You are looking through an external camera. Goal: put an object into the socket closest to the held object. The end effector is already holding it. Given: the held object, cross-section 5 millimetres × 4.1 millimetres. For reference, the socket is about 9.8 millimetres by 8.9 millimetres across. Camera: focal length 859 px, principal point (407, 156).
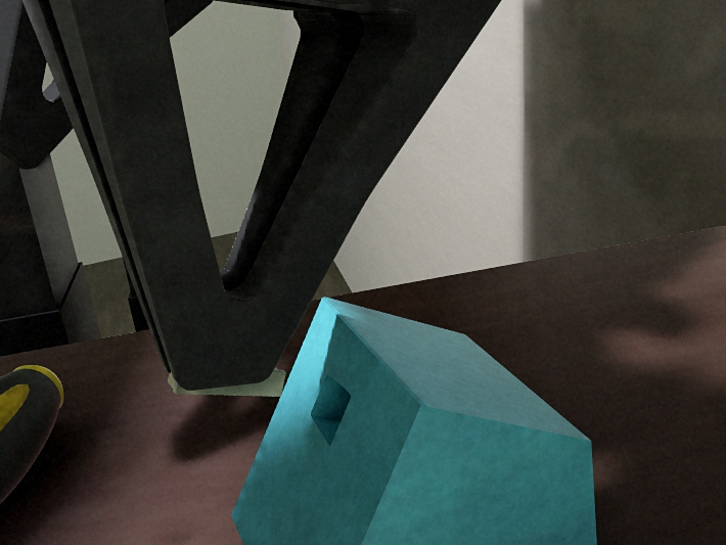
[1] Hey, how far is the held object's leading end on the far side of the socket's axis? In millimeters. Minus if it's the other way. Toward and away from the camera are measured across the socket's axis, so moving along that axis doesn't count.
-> +3.6
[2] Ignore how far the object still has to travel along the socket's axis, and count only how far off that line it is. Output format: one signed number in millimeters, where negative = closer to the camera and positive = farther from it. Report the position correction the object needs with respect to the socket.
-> -3.6
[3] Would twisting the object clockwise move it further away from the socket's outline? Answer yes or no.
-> No
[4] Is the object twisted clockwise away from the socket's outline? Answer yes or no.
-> No
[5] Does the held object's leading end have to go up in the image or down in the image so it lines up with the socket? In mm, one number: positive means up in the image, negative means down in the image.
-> -2.6
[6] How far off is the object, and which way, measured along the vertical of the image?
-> 2.6 mm toward the top
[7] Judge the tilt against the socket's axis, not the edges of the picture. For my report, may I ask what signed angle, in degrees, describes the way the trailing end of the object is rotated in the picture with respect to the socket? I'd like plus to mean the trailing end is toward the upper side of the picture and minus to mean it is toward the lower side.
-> -8°
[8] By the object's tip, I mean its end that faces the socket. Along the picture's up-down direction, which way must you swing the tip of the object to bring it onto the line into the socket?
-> Downward
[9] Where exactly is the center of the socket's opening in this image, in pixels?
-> (329, 406)
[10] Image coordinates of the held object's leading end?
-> (278, 379)
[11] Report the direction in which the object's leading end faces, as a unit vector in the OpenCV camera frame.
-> [0.82, 0.18, 0.54]
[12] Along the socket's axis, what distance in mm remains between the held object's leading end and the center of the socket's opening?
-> 8.5 mm
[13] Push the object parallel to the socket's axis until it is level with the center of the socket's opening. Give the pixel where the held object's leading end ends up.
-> (322, 388)
